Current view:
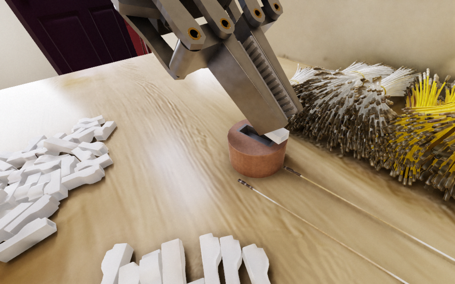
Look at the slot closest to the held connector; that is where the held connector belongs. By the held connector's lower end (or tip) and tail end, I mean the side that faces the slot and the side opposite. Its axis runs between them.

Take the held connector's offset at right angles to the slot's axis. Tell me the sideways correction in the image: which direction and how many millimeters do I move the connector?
Left, 9.2 mm

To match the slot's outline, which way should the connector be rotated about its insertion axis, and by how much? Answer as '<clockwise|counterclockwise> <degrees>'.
counterclockwise 12

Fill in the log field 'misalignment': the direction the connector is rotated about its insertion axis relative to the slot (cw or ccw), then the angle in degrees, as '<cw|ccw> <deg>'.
cw 12

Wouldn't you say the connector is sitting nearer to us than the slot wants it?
Yes

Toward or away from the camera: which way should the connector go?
Away from the camera
